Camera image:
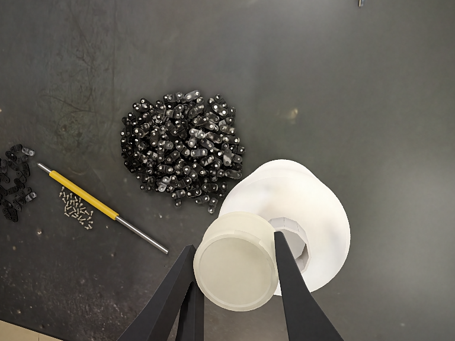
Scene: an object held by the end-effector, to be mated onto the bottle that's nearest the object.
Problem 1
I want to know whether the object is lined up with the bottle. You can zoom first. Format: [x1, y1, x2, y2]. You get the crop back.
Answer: [140, 141, 340, 341]
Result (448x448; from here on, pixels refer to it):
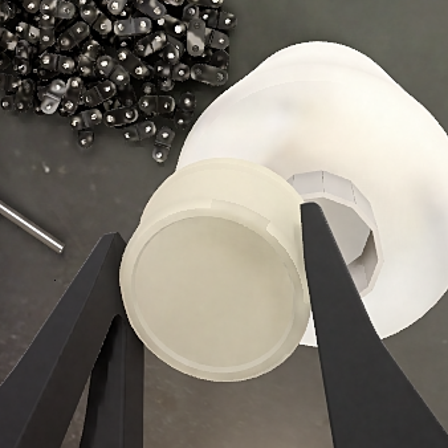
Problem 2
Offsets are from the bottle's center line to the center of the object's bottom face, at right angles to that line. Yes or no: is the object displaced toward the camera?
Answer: Yes
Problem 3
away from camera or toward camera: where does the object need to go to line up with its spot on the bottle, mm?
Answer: away from camera, 6.8 mm
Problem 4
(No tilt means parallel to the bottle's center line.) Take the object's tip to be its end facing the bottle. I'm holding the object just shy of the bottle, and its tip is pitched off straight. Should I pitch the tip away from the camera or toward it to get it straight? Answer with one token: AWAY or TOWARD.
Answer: AWAY
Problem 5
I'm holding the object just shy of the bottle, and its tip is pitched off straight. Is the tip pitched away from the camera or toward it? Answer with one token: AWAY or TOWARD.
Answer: TOWARD
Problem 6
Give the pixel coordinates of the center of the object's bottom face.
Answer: x=229, y=240
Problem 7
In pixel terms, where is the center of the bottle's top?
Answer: x=319, y=252
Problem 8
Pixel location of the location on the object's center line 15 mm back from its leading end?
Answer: x=219, y=270
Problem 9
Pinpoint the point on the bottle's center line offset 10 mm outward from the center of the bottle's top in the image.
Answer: x=319, y=268
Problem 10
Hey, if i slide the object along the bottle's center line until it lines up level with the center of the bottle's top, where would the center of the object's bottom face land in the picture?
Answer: x=240, y=210
